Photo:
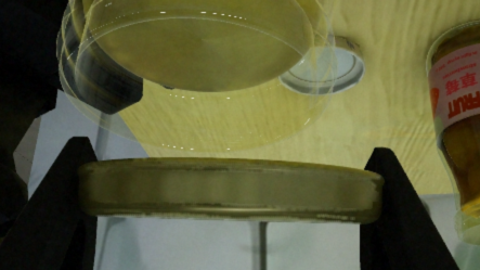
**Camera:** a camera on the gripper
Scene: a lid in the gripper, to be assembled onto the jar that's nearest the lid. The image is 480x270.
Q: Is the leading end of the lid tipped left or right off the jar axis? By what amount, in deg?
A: left, 0.2 degrees

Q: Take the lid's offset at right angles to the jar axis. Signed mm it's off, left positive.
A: -7.1 mm

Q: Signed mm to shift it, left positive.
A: 7.1 mm

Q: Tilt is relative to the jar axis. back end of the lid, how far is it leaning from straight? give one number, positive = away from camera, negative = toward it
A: +18.5°

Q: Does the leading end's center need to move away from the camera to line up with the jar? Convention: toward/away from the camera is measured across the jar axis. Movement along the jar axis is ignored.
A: no
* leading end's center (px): (232, 174)
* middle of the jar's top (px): (198, 98)
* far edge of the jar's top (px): (199, 155)
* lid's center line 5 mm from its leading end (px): (231, 200)
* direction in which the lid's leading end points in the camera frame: [0.03, -0.99, 0.12]
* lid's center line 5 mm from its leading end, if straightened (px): (232, 198)
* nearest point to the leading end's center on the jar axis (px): (194, 158)
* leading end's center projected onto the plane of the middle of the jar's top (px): (234, 116)
